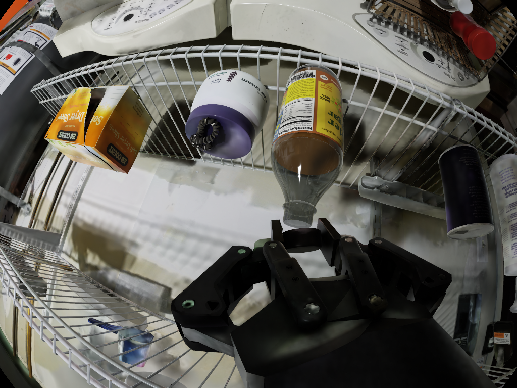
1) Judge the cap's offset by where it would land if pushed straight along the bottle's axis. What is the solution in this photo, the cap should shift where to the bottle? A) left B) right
A
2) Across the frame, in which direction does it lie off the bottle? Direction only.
right
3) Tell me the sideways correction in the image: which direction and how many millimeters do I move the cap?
Left, 4.5 mm
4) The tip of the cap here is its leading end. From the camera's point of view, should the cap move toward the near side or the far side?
Toward the far side.
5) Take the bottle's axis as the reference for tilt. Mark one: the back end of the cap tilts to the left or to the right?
right
